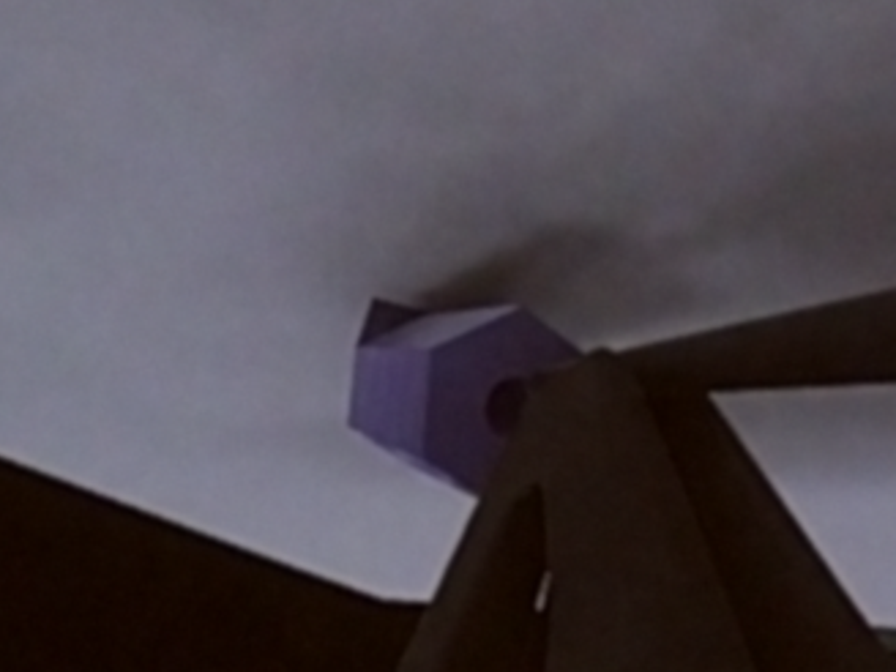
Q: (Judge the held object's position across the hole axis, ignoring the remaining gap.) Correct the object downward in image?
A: Yes

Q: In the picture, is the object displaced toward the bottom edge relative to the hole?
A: No

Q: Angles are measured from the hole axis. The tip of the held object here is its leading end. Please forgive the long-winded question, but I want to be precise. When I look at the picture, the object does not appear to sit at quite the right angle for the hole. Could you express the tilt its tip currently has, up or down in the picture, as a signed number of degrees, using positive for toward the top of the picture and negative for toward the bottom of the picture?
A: -6°

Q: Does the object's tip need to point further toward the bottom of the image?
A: No

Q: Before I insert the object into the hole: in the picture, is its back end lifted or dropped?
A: Lifted

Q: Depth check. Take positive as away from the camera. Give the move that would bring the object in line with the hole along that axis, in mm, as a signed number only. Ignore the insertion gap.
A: -2

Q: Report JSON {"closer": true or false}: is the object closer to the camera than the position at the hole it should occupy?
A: {"closer": false}

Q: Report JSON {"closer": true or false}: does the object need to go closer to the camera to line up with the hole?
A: {"closer": true}
